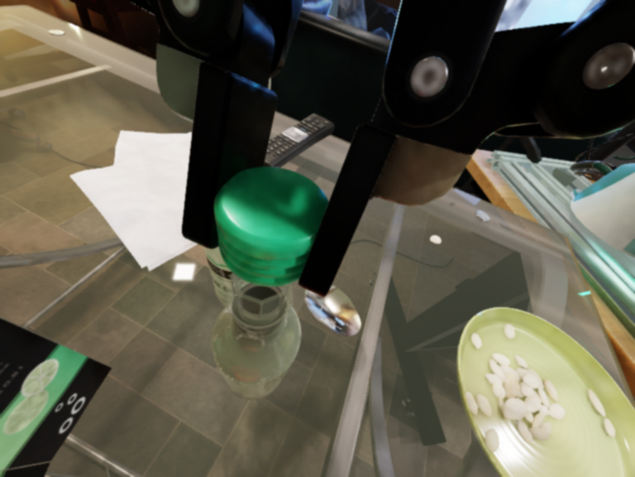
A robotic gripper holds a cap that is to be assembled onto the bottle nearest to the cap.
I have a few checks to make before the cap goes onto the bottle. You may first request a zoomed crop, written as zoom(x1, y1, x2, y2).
zoom(180, 210, 350, 380)
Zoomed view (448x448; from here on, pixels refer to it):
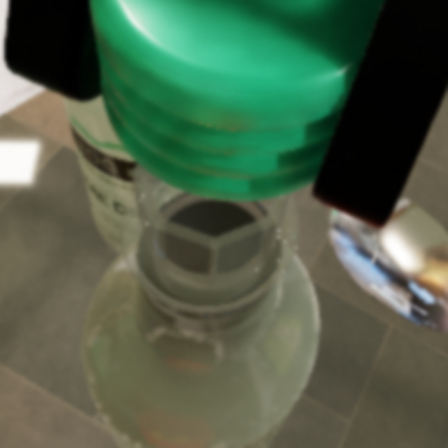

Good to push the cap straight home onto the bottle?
Not yet. Move the cap 2 mm to the left and 2 mm away from the viewer. Then push it straight on.

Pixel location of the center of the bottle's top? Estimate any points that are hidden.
(216, 172)

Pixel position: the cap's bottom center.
(240, 91)

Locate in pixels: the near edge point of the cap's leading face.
(231, 206)

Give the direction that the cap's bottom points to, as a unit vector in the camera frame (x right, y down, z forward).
[-0.21, 0.61, 0.76]

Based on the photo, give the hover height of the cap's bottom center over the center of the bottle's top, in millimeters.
21

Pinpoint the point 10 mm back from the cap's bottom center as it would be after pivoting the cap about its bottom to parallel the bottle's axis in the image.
(247, 27)

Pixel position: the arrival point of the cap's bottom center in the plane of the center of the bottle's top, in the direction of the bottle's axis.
(230, 186)
